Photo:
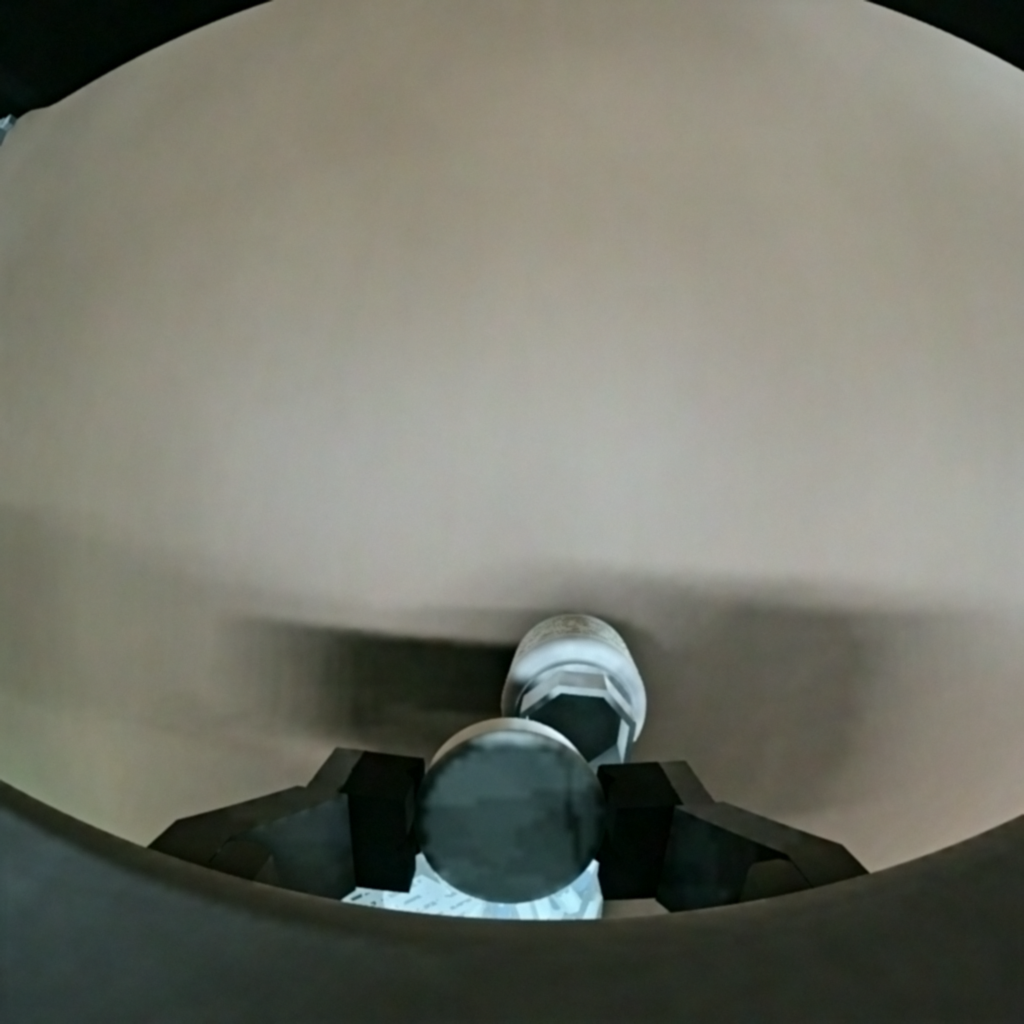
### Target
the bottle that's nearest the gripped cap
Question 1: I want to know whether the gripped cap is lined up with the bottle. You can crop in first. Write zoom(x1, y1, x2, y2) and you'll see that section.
zoom(330, 590, 690, 950)
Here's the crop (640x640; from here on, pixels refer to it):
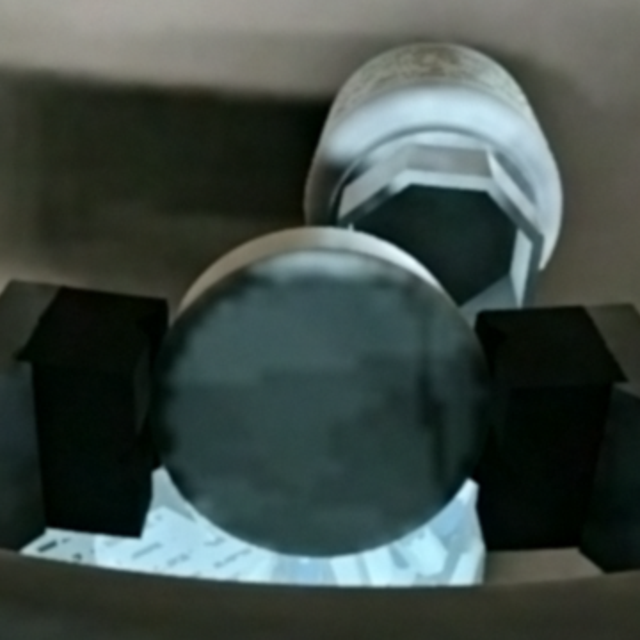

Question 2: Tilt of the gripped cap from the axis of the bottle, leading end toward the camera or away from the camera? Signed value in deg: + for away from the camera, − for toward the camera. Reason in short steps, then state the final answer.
If it were straight, the gripped cap would be seen about 31° from end-on
It's seen about 17° from end-on
Its tail end leans 31 - 17 = 14° toward the camera, so its leading end points away from the camera
Final answer: 14

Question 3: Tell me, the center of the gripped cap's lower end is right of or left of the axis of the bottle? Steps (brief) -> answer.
Leading end at [316, 369], bottle at [436, 269]
Gap along the axis ≈ 13.1 mm
Pushed straight on, it lands at [328, 312]
Its miss has a component of 103.8 px left
Scale that way ≈ 9.13 px/mm
Offset = 103.8 / 9.13 = 11.4 mm
Final answer: left

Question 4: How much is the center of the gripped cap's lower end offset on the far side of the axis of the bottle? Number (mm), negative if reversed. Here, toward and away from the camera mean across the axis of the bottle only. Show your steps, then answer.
Leading end at [316, 369], bottle at [436, 269]
Gap along the axis ≈ 13.1 mm
Pushed straight on, it lands at [328, 312]
Its miss has a component of 50.6 px away from the camera
Scale that way ≈ 7.97 px/mm
Offset = 50.6 / 7.97 = 6.3 mm
Final answer: 6.3

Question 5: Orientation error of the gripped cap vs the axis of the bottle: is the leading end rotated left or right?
left

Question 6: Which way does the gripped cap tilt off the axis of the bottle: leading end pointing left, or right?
left

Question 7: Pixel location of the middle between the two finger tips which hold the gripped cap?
[319, 363]

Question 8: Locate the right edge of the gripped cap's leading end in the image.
[464, 375]

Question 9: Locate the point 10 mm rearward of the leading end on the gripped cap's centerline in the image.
[320, 400]

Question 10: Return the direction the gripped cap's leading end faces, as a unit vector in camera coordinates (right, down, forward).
[-0.04, 0.24, 0.97]
